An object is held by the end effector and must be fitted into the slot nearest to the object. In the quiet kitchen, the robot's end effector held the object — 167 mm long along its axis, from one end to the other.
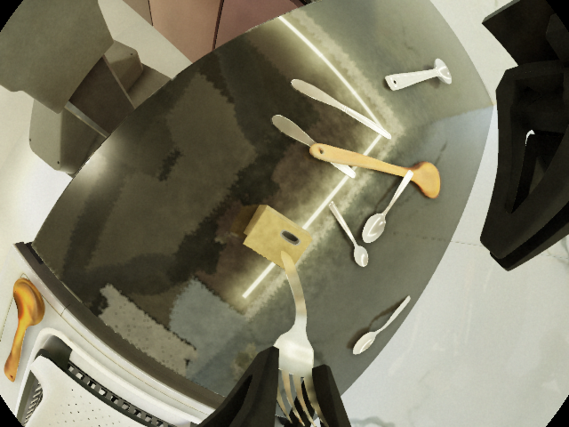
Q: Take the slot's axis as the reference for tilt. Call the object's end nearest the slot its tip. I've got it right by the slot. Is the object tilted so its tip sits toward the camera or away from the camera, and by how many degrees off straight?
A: Tip toward the camera, 4°

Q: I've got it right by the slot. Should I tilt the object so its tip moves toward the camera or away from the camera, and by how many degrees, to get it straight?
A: Tip away from the camera, 4°

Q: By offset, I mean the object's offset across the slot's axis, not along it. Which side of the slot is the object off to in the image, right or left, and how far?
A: Left, 7.1 mm

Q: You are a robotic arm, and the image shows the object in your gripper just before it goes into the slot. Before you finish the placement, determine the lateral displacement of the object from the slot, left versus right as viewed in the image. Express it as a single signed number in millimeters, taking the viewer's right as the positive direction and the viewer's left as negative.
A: -7.1 mm

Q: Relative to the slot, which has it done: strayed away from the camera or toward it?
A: away

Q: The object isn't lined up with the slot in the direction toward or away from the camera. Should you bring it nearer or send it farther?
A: Nearer

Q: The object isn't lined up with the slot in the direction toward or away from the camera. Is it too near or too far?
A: Too far
